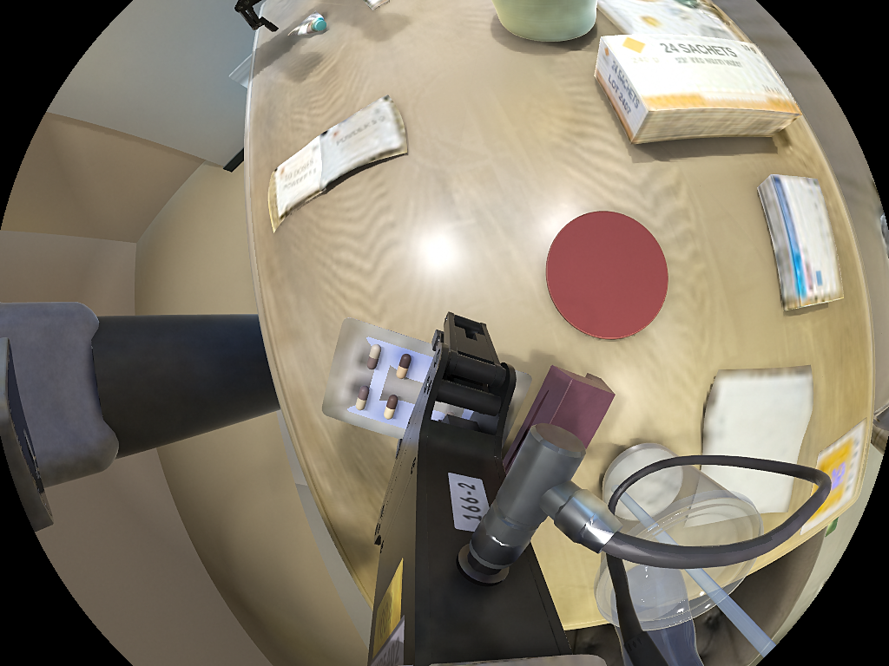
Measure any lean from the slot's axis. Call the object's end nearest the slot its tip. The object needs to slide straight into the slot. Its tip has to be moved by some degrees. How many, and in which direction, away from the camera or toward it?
7.0 degrees, away from the camera.

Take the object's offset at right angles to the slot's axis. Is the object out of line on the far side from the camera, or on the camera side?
On the far side from the camera, 9.6 mm.

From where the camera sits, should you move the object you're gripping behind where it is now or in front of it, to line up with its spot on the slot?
In front

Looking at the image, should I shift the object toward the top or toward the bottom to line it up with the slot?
Shift it toward the bottom of the image.
